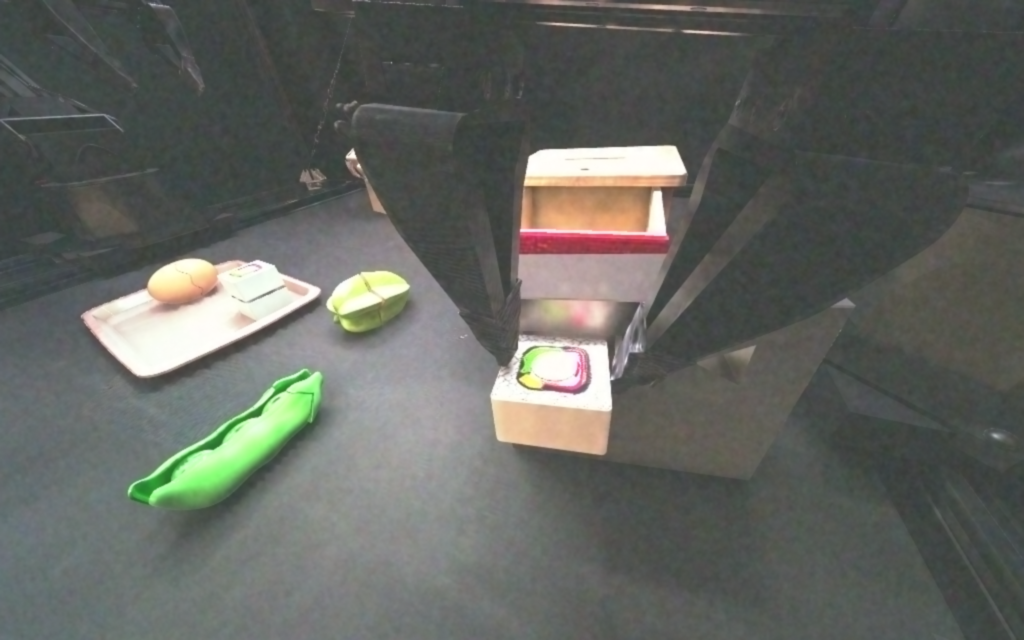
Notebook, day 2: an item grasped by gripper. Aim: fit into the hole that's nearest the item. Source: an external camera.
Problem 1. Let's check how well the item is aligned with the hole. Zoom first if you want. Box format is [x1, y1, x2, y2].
[480, 290, 710, 520]
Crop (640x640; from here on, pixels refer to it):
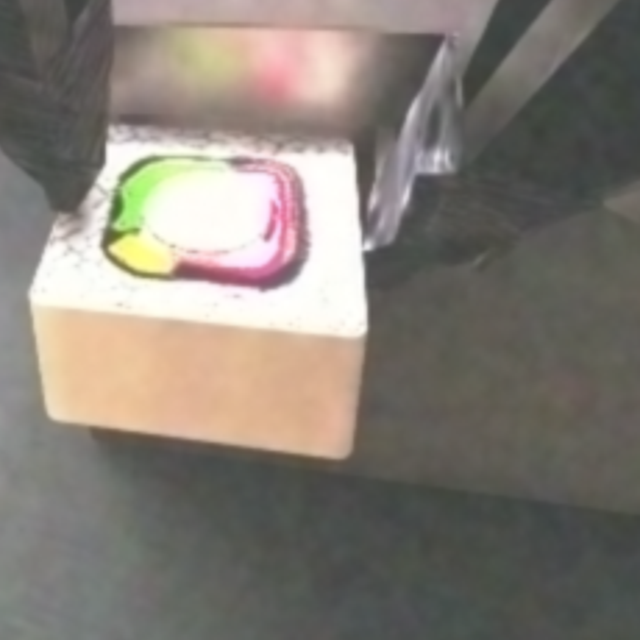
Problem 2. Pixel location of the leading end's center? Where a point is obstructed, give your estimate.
(218, 187)
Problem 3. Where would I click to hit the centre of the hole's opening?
(252, 179)
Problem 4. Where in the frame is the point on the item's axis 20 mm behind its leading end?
(203, 281)
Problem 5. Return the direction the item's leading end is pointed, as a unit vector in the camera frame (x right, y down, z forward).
[0.22, -0.52, 0.83]
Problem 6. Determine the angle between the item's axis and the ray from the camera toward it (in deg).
38
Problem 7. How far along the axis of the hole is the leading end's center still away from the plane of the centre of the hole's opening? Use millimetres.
2.7 mm
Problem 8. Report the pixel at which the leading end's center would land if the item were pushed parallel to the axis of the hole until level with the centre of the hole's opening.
(220, 175)
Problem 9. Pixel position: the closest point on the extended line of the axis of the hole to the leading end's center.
(251, 191)
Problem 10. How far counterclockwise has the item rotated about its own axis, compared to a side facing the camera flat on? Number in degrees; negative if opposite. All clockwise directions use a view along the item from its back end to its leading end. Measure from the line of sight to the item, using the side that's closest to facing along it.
7
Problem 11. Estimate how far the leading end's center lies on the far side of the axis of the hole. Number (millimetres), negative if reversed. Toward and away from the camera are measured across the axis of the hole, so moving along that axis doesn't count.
-0.1
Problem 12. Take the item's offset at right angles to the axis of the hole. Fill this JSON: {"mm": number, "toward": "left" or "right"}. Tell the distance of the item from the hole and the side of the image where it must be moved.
{"mm": 4.8, "toward": "right"}
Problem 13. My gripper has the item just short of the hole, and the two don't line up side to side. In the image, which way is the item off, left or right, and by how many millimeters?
Left, 4.8 mm
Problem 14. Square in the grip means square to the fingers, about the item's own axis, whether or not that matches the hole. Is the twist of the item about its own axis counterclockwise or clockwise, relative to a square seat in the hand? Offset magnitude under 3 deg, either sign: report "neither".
Counterclockwise
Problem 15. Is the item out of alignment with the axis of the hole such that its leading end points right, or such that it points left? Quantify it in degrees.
0 deg
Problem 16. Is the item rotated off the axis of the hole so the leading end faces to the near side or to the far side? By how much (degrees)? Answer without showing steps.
4 deg to the far side
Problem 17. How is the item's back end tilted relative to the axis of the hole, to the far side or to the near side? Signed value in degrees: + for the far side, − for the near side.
-4
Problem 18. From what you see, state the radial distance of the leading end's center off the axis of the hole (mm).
4.8
